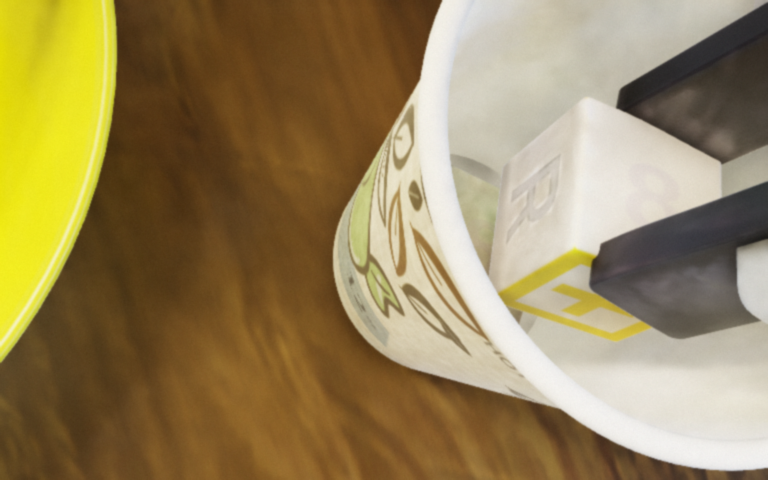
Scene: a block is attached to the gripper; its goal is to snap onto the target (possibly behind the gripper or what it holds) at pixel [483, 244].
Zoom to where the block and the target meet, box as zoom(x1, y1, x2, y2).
zoom(290, 60, 710, 480)
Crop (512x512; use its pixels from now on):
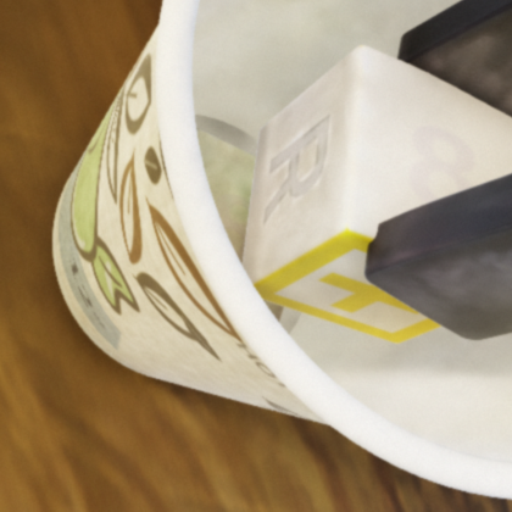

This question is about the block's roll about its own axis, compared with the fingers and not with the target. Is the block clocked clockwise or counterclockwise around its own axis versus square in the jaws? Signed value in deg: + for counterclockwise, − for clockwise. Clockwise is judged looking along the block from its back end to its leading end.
6.0

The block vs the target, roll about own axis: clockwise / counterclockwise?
Counterclockwise

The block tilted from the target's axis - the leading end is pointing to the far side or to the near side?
Near side

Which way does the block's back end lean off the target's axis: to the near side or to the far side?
Far side

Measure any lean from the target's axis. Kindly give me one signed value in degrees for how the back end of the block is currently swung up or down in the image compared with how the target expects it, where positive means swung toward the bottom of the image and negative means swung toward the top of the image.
-8.1°

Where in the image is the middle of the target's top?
(236, 225)

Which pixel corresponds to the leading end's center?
(326, 235)

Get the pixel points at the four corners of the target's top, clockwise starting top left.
(193, 123), (326, 187), (280, 328), (139, 265)

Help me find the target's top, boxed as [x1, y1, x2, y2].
[139, 123, 326, 328]

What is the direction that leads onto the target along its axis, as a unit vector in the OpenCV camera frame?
[-0.29, 0.17, 0.94]

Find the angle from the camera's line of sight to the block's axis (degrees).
39.8

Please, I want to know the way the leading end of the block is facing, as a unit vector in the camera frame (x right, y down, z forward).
[-0.38, 0.35, 0.86]

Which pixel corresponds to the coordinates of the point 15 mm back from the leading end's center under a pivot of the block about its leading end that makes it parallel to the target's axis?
(376, 220)

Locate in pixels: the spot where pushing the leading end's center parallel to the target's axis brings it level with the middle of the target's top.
(244, 261)

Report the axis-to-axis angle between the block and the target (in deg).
12.4
